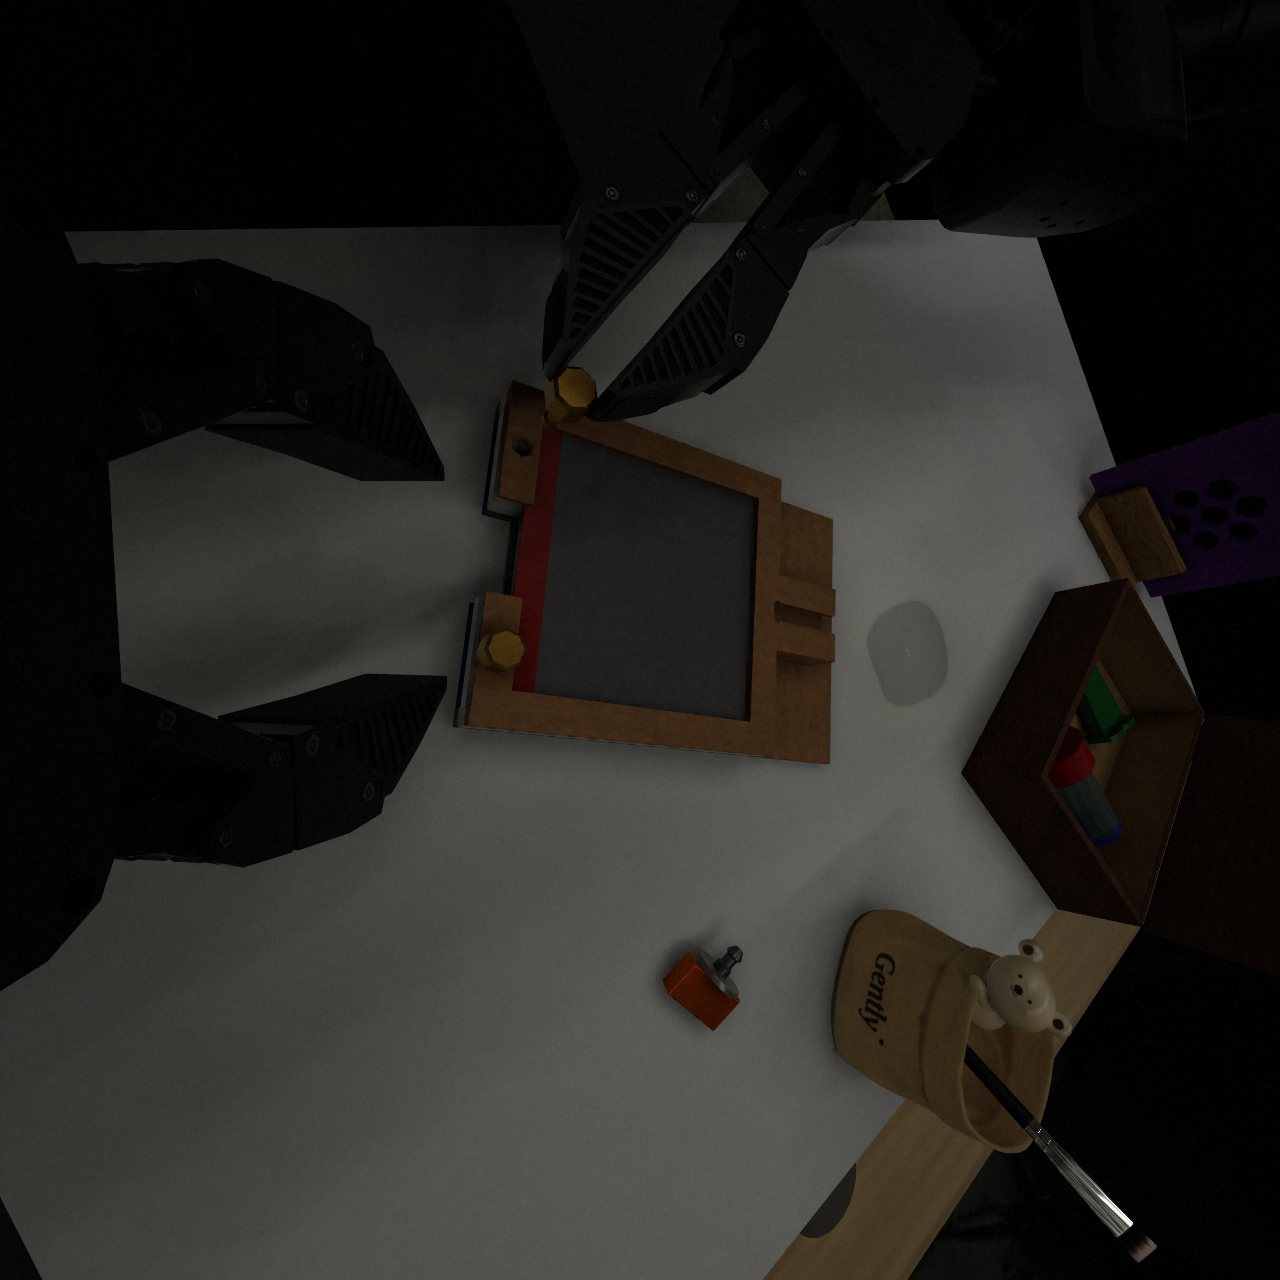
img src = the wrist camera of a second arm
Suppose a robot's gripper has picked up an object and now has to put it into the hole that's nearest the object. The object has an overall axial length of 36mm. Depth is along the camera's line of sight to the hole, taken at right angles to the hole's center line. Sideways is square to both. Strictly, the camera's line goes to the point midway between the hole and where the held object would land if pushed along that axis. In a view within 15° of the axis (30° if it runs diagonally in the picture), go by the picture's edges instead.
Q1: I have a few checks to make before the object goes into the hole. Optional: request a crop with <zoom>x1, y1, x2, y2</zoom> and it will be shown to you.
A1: <zoom>490, 400, 590, 500</zoom>
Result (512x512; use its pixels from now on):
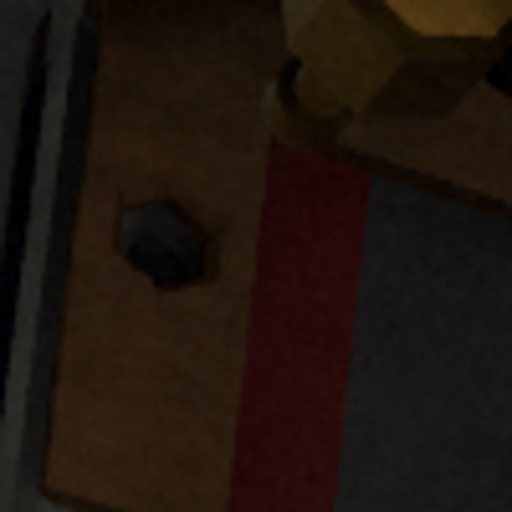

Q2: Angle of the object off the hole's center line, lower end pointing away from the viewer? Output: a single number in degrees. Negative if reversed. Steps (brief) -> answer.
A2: If it were straight, the object would be seen about 34° from end-on
It's seen about 26° from end-on
Its rear end leans 34 - 26 = 8° toward the viewer, so its lower end points away from the viewer
So: 8

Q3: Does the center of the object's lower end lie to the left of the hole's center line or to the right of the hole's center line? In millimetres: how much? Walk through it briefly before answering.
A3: Lower end at (288, 130), hole at (167, 236)
Gap along the axis ≈ 22.3 mm
Pushed straight in, it lands at (189, 250)
Its miss has a component of 25.9 px to the right
Scale that way ≈ 13.03 px/mm
Offset = 25.9 / 13.03 = 2.0 mm
So: right, 2.0 mm
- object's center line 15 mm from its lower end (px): (346, 57)
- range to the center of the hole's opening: 27.6 cm
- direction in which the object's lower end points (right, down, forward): [-0.41, 0.03, 0.91]
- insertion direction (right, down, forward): [-0.49, 0.14, 0.86]
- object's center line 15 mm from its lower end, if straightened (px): (363, 37)
